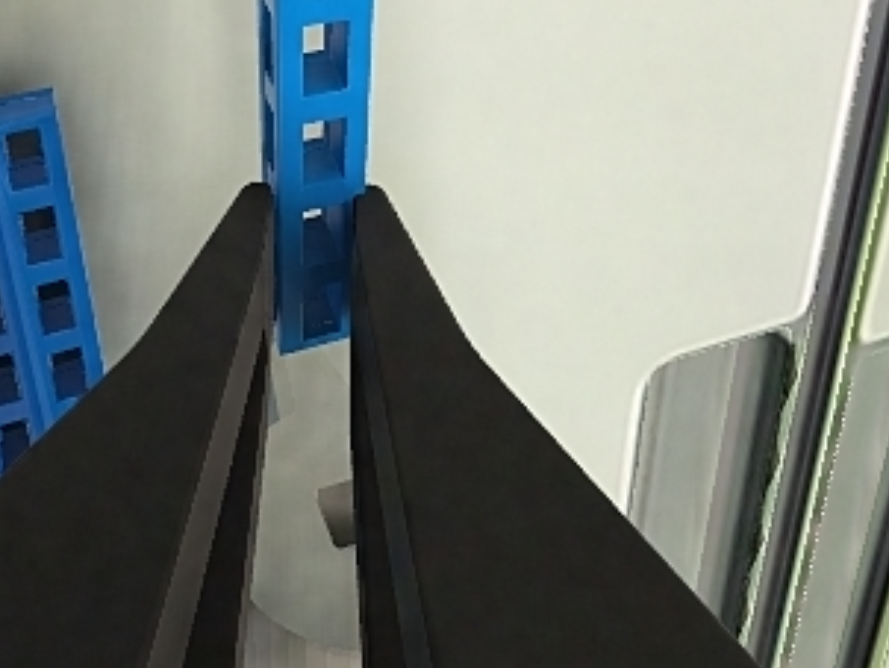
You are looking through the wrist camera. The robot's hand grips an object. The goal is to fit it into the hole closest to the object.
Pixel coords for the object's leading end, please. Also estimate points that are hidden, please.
[311, 321]

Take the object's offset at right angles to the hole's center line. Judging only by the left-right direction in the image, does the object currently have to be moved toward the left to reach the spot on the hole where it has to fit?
No

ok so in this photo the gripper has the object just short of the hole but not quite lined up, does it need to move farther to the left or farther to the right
farther to the right

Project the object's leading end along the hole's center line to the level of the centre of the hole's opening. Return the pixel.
[310, 508]

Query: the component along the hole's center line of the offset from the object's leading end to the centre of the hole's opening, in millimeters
29.7 mm

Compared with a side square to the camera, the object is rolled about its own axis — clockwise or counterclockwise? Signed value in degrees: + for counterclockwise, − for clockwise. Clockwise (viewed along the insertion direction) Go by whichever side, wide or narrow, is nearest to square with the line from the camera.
17.7

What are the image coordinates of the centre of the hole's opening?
[364, 507]

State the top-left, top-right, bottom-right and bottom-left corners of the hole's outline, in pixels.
[312, 490], [390, 468], [419, 524], [336, 550]

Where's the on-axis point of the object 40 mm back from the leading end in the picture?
[313, 44]

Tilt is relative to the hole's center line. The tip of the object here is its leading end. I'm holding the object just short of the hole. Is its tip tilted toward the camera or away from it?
Away from the camera.

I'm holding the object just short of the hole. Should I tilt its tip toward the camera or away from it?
Toward the camera.

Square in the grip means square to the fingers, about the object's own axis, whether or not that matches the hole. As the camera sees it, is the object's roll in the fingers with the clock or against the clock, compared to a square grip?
against the clock

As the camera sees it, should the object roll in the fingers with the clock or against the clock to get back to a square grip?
with the clock

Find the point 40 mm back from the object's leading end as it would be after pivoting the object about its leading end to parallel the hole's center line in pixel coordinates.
[313, 13]

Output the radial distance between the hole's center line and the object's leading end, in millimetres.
7.1 mm
